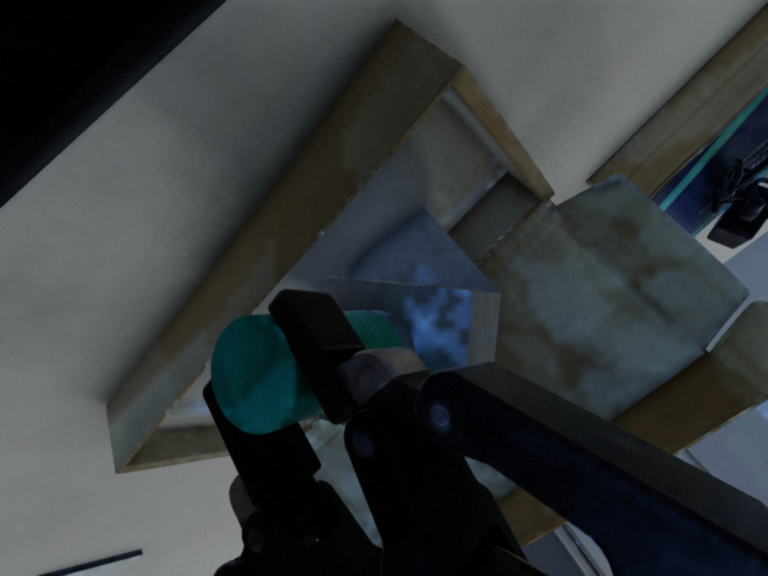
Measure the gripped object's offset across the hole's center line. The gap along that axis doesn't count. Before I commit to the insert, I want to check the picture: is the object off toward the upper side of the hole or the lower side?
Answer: It's off toward the upper side in the picture.

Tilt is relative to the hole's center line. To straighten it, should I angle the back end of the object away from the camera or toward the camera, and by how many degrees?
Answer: Toward the camera, 3 degrees

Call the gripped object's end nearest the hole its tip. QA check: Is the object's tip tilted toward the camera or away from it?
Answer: The tip is tilted 3° toward the camera.

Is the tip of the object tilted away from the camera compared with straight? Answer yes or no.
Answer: no
